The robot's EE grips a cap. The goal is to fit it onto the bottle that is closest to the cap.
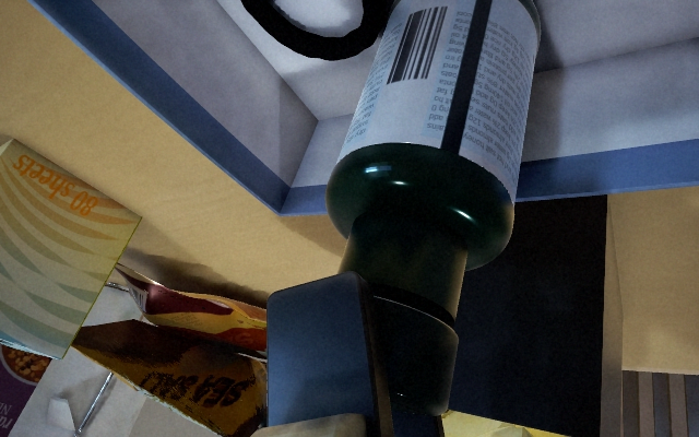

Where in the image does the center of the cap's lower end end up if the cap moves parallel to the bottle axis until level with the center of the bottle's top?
(380, 305)

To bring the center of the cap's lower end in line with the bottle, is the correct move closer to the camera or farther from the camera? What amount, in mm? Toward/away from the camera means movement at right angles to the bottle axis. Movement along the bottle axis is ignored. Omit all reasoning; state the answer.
0.3 mm farther

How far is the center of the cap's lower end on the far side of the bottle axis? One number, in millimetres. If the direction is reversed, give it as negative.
-0.3

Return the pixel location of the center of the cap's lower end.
(377, 318)

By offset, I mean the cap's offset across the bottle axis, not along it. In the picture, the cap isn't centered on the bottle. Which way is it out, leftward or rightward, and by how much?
Leftward, 2.8 mm

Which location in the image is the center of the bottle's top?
(391, 309)

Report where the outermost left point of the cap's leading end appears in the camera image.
(299, 297)

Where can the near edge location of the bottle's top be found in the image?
(397, 287)

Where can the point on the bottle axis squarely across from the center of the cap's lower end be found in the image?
(388, 321)

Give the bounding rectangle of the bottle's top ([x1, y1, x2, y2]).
[331, 281, 454, 333]

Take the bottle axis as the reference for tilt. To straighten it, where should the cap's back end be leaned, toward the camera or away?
It should be leaned toward the camera.

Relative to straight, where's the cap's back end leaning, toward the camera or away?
It's leaning away from the camera.

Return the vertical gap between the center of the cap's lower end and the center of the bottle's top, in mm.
3.3
